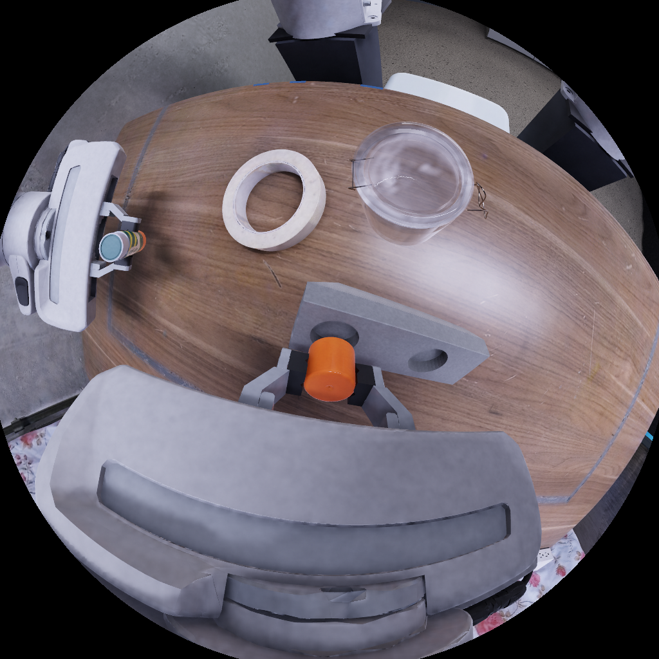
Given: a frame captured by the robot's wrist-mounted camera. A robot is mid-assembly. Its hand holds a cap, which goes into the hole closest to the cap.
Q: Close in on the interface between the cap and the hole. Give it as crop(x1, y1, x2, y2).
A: crop(250, 310, 390, 450)
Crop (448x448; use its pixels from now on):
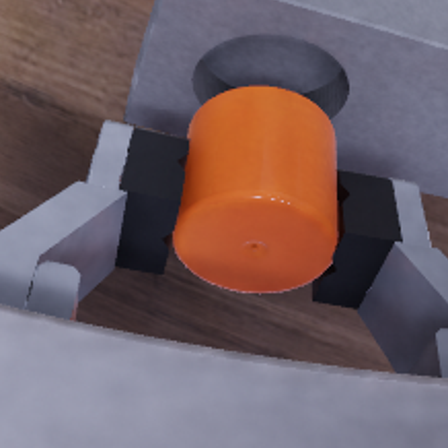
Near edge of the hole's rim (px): (274, 34)
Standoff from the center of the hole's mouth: 15 mm

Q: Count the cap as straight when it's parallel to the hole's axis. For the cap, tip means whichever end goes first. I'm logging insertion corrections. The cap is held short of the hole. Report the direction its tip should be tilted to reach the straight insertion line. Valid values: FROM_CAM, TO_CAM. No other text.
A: TO_CAM

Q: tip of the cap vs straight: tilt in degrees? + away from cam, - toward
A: +10°
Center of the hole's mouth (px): (270, 88)
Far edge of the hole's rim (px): (266, 134)
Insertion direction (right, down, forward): [0.07, -0.75, 0.66]

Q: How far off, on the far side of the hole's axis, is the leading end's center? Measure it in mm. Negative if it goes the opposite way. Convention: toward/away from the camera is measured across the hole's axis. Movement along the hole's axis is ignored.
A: -3

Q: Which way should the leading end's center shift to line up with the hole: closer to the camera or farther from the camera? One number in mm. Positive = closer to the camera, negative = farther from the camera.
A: -3

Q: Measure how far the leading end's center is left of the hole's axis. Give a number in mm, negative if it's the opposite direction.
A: 1
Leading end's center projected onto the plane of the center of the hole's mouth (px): (266, 77)
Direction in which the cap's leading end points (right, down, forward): [0.05, -0.63, 0.77]
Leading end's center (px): (261, 141)
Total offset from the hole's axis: 3 mm
